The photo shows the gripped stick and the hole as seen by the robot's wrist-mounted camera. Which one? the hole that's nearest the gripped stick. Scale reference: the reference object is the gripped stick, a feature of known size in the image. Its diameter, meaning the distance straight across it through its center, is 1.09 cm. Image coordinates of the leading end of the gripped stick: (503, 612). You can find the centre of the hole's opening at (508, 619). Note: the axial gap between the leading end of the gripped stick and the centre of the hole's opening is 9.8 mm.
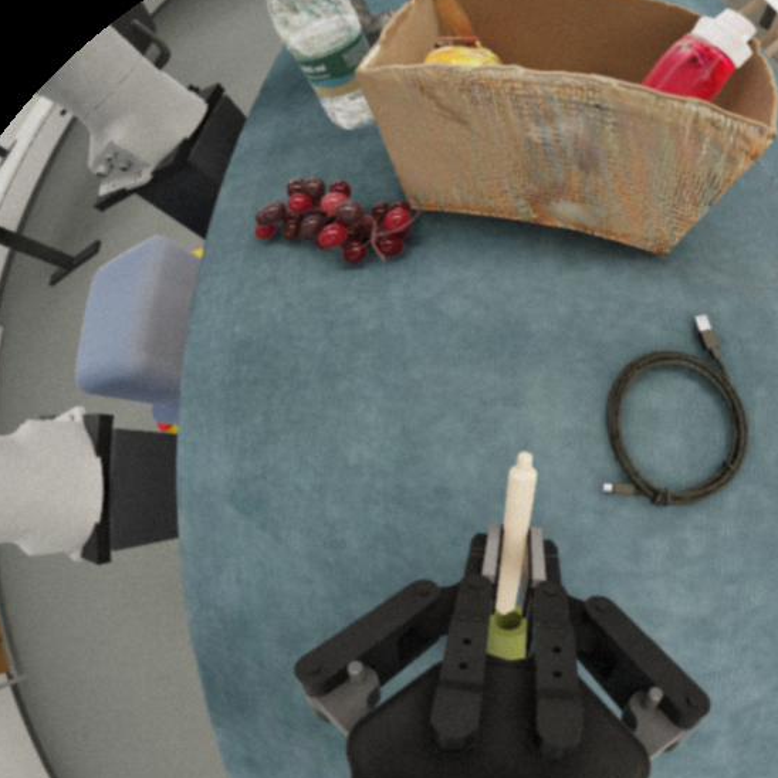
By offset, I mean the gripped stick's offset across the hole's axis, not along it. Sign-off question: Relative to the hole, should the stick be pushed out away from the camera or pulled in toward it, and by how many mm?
Out away from the camera, 3 mm

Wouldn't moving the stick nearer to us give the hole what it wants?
No

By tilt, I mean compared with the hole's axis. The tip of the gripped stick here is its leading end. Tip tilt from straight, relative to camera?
7° away from the camera.

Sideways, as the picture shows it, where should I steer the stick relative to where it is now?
Further right

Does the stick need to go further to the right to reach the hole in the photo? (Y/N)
Y

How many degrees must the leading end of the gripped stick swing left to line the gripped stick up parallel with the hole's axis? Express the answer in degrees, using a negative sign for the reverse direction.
-4

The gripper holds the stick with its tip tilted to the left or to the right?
The tip is tilted to the left.

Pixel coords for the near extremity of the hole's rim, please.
(508, 630)

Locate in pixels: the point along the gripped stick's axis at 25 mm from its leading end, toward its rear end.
(508, 582)

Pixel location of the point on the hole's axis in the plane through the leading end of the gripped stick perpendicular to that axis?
(508, 608)

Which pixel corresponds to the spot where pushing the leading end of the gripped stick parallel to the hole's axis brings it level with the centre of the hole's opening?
(503, 624)
